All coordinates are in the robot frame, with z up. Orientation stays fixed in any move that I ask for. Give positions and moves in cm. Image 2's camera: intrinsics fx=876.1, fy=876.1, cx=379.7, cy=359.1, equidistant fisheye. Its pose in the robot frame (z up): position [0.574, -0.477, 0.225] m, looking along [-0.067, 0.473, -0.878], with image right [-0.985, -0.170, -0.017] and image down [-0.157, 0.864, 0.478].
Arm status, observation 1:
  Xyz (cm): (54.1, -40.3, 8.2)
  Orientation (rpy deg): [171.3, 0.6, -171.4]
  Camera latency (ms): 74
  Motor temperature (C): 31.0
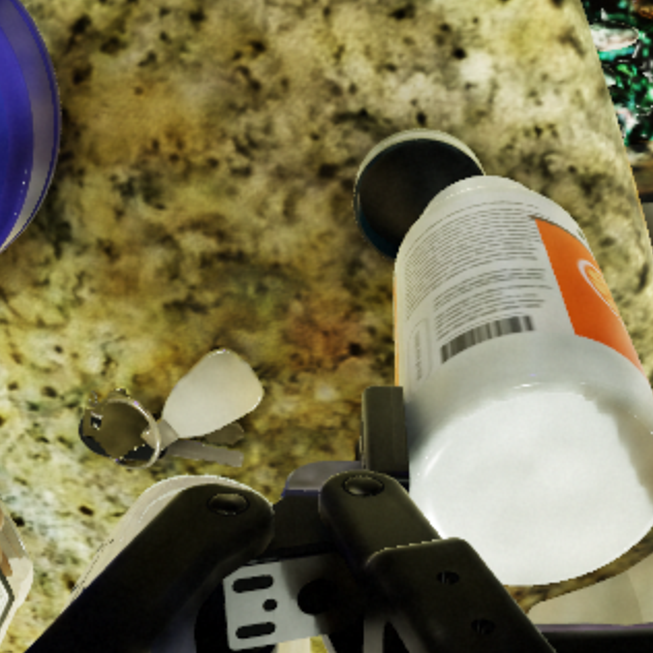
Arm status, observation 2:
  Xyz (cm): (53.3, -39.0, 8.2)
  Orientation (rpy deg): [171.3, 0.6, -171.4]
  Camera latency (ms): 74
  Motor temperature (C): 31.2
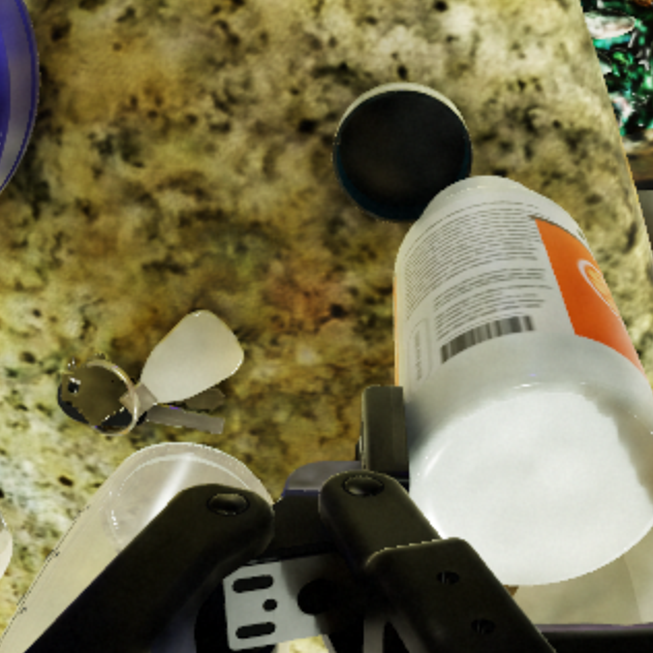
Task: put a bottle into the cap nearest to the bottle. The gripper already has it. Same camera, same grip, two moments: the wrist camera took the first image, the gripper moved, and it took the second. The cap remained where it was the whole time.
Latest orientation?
[171.3, 0.6, -171.4]
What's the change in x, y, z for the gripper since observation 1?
(-0.8, 1.3, 0.0)
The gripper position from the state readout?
(53.3, -39.0, 8.2)
